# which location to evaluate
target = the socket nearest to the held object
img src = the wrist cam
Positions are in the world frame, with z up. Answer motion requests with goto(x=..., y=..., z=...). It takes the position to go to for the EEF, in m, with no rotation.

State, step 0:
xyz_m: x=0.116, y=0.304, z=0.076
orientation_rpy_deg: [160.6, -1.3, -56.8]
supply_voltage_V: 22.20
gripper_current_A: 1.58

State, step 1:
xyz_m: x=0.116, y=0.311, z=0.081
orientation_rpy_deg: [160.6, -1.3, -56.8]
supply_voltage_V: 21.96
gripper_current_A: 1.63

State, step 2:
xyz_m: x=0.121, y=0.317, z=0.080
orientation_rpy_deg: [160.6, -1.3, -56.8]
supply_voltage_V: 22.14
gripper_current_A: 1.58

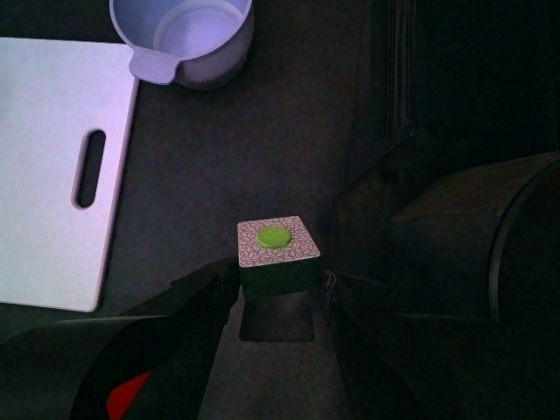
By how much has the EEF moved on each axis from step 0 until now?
x=0.005, y=0.013, z=0.004

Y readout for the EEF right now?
0.317
